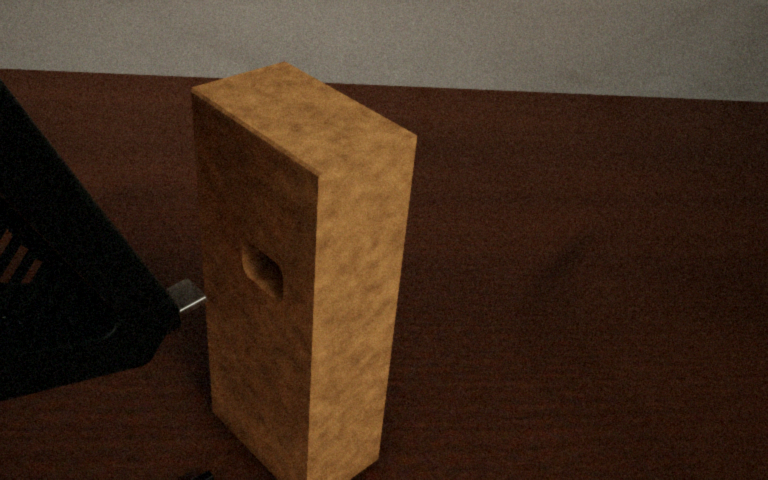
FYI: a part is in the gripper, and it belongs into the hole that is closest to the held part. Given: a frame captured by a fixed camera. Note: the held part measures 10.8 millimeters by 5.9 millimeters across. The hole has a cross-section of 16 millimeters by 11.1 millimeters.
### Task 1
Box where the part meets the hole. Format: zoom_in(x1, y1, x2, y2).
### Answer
zoom_in(120, 180, 310, 370)
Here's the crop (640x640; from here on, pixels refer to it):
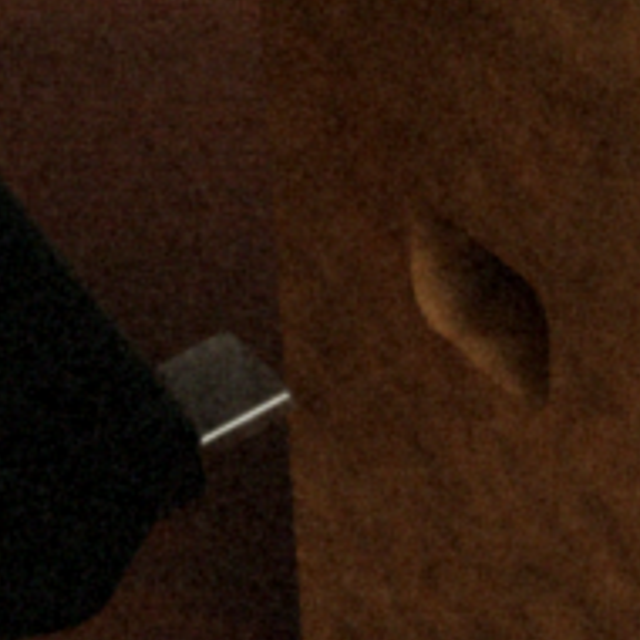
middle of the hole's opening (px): [478, 305]
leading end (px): [261, 369]
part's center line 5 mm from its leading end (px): [194, 406]
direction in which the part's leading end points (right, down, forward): [0.73, -0.43, 0.53]
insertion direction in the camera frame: [0.72, -0.36, 0.59]
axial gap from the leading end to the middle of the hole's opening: 17.6 mm
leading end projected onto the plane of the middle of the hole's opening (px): [482, 268]

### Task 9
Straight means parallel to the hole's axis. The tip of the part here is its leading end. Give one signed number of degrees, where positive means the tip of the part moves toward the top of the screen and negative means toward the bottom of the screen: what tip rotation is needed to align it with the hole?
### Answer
-4

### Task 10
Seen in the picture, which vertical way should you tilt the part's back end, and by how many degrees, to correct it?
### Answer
Up, 4°

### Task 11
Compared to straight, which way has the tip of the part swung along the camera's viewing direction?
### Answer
Toward the camera

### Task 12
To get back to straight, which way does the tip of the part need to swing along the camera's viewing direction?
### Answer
Away from the camera

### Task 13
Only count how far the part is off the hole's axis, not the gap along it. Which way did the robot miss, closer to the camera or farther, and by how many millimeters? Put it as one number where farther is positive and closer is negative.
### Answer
-2.7 mm

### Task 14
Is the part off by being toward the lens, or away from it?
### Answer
Toward the lens, 2.7 mm.
